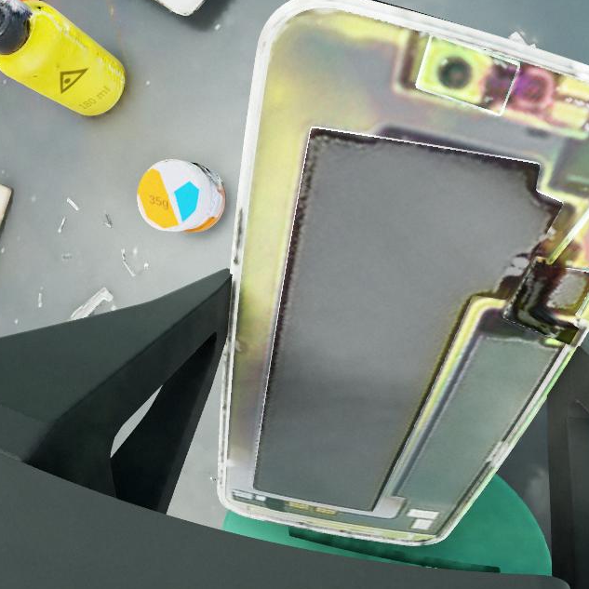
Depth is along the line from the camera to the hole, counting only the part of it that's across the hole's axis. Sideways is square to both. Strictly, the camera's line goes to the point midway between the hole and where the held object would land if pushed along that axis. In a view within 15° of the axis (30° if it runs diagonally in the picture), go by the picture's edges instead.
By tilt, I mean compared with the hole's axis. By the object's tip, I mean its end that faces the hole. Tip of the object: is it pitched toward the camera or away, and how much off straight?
Away, 3°
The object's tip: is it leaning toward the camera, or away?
away
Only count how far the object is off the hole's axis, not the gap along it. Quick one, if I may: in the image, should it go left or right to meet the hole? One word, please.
right
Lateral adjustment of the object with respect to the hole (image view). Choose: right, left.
Right
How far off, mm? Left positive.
25 mm
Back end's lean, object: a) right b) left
a
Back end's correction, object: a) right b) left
b
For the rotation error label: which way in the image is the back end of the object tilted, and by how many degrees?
Right, 2°
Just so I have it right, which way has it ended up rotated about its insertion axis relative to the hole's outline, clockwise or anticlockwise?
Anticlockwise
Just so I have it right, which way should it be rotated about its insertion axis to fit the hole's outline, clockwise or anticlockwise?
Clockwise
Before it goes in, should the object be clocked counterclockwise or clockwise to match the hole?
clockwise
